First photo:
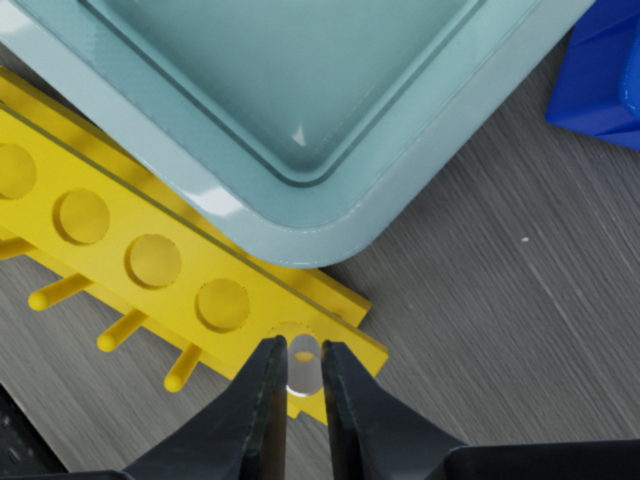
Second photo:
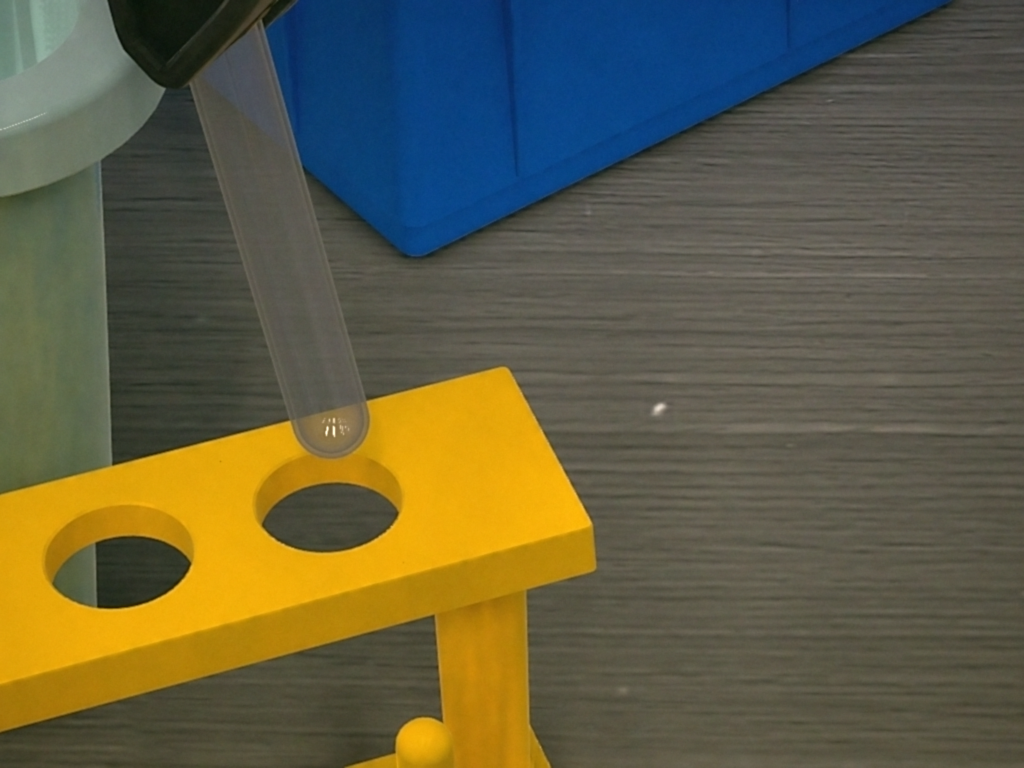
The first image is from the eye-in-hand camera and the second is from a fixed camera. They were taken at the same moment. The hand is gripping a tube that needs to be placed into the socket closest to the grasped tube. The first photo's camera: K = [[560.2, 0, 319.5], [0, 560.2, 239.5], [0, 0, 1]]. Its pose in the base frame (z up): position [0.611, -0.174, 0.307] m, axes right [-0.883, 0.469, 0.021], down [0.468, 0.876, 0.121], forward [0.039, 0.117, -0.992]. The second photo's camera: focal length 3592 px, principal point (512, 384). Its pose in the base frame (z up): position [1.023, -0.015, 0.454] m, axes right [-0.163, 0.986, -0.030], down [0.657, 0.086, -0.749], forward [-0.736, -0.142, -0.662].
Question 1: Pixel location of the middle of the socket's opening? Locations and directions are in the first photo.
(291, 348)

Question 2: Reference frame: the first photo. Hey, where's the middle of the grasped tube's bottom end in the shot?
(304, 347)

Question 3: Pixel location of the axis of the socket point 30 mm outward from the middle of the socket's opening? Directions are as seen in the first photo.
(288, 376)

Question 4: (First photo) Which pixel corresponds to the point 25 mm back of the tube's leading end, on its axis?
(304, 354)

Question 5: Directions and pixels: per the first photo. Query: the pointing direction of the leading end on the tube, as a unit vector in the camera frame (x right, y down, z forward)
[-0.03, 0.11, 0.99]

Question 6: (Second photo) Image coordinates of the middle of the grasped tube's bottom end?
(339, 451)

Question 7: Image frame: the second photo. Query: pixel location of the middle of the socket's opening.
(328, 499)

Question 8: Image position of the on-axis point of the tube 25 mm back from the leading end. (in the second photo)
(299, 310)

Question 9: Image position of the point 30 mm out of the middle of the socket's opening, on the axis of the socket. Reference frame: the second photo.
(315, 345)

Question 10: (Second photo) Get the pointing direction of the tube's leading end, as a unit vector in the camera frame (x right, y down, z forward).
[0.21, 0.82, 0.53]

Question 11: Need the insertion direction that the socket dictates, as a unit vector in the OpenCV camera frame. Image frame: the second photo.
[0.03, 0.75, 0.66]

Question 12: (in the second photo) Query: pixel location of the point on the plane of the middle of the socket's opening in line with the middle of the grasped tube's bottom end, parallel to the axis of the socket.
(341, 474)

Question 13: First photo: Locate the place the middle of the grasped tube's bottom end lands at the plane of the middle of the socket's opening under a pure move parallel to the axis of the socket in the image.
(304, 344)

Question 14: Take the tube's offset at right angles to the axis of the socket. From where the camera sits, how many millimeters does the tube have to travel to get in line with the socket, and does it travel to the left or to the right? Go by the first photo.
5.2 mm, to the left

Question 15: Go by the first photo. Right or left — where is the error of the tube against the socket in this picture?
Right

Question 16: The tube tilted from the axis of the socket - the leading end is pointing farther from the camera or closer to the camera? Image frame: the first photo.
farther

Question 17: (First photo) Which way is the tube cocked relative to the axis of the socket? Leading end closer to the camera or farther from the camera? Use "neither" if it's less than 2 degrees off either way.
farther

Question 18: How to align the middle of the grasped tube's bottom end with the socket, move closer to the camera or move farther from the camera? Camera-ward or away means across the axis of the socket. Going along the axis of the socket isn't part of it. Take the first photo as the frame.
farther

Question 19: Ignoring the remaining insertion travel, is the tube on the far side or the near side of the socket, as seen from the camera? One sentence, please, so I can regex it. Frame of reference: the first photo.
It is on the near side.

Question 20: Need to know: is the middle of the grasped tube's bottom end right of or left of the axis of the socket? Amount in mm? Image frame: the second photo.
2.2 mm right

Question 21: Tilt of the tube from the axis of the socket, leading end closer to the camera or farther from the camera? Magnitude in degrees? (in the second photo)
9 degrees closer

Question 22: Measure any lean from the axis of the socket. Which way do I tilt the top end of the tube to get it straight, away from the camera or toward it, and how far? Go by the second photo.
Toward the camera, 9 degrees
